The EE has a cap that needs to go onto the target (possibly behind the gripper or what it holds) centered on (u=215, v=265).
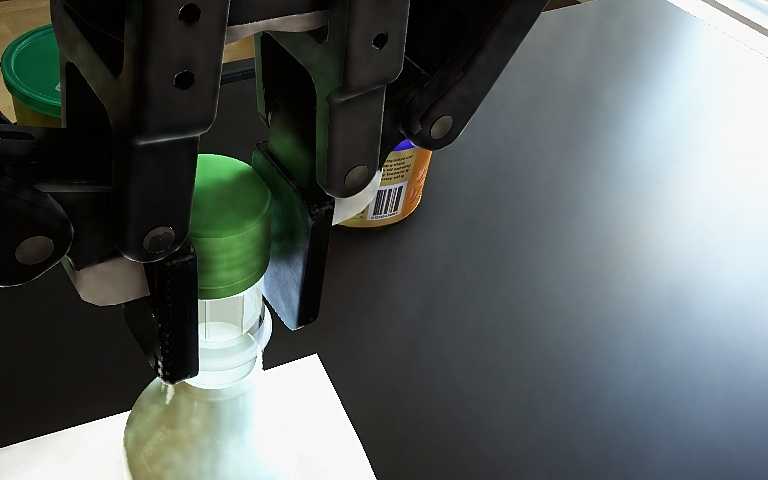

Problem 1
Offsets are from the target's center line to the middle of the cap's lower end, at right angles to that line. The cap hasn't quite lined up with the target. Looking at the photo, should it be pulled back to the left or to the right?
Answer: It should be pulled back to the right.
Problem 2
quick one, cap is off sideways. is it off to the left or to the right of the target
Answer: to the left
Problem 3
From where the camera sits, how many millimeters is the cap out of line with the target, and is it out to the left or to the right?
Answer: 1.7 mm, to the left
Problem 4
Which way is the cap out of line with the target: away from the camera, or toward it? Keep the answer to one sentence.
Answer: It is out of line toward the camera.
